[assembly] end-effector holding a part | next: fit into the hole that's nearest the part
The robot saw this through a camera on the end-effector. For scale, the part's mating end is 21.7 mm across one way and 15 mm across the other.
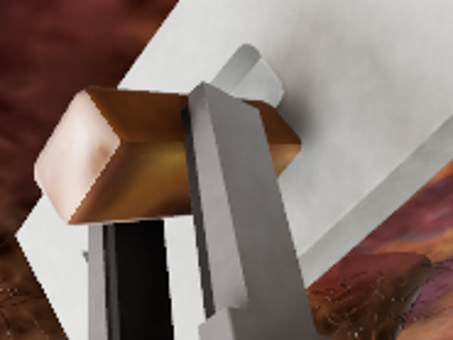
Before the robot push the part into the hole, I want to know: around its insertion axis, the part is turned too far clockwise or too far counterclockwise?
Too far counterclockwise
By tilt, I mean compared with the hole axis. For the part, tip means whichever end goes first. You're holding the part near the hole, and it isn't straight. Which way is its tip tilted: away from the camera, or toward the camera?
away
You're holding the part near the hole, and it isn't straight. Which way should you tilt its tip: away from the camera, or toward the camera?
toward
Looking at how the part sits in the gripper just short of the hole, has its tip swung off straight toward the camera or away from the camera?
Its tip has swung 2° away from the camera.
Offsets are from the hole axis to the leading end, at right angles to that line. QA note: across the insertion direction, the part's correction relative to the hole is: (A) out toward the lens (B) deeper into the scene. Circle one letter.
B
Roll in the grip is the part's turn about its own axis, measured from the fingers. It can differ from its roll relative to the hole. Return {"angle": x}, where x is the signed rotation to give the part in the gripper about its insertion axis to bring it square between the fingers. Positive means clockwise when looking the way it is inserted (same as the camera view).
{"angle": 13}
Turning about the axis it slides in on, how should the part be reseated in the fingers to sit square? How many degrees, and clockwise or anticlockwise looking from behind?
13 degrees clockwise
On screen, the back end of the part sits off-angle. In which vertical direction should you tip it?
Down
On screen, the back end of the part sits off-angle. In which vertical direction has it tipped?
Up
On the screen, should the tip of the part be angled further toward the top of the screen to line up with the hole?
Yes
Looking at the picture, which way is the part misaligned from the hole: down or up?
Down
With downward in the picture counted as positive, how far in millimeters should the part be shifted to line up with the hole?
-12.8 mm
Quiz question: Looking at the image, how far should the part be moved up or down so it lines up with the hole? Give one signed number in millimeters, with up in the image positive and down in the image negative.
+12.8 mm
